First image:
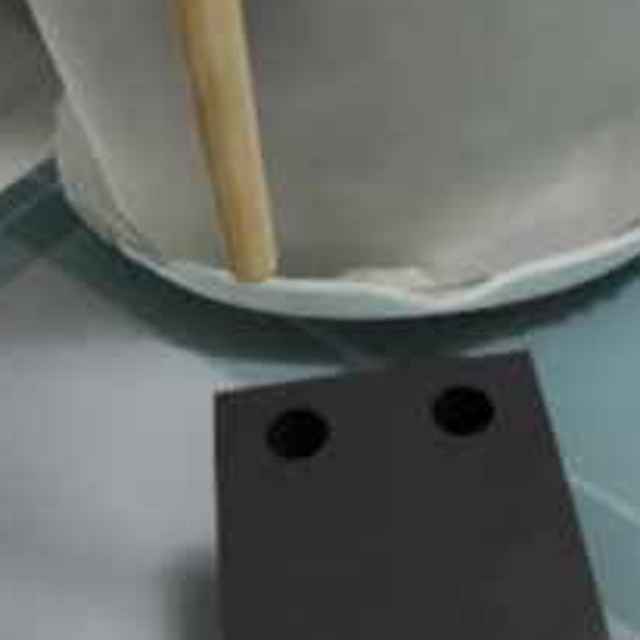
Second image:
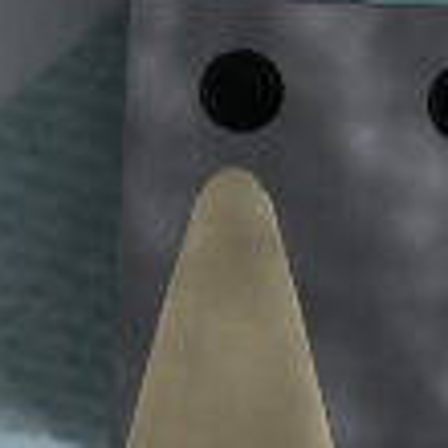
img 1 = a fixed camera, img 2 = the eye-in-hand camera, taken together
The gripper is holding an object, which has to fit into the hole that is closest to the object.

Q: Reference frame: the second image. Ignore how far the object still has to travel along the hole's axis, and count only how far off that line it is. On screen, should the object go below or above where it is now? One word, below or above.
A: above
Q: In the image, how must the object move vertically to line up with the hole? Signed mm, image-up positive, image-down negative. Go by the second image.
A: +1.5 mm
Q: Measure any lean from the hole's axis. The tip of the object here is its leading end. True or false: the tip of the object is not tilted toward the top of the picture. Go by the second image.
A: True
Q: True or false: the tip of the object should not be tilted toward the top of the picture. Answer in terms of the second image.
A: False
